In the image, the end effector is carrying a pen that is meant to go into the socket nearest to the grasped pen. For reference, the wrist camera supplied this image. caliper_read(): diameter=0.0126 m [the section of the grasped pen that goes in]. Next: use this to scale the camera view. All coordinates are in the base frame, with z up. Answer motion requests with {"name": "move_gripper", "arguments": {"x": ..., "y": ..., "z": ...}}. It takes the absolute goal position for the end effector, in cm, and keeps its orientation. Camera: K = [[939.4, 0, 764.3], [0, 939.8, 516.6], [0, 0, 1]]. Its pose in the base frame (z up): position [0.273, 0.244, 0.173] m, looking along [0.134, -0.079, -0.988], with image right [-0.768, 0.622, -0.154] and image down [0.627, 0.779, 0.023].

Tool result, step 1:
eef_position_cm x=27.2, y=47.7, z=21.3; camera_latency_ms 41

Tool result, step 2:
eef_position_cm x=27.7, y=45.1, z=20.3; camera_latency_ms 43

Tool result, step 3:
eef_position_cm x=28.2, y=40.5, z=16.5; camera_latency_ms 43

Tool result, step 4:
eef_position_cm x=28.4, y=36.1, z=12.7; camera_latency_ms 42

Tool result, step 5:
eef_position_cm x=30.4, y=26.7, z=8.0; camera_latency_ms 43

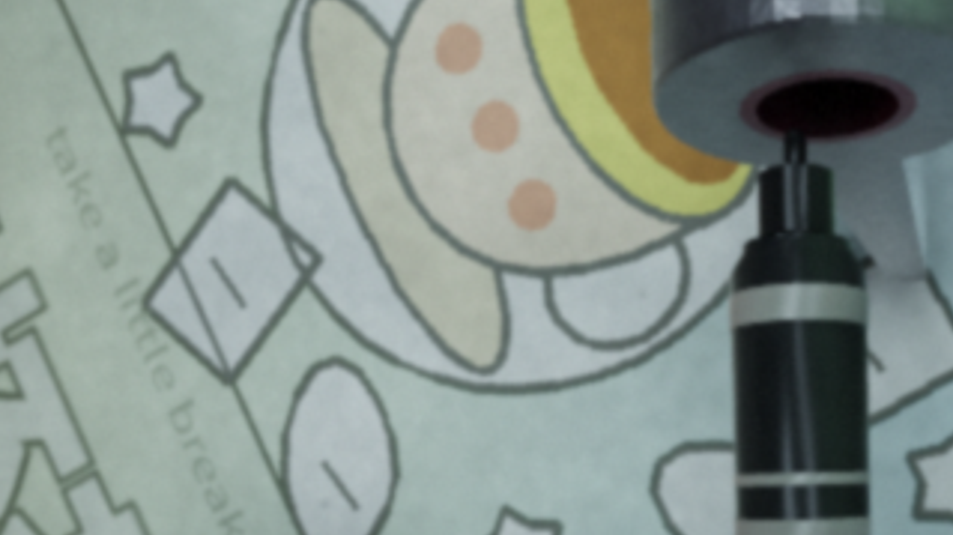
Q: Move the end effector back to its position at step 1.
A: {"name": "move_gripper", "arguments": {"x": 27.2, "y": 47.7, "z": 21.3}}
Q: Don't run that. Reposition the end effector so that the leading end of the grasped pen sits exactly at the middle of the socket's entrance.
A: {"name": "move_gripper", "arguments": {"x": 30.0, "y": 26.6, "z": 7.7}}
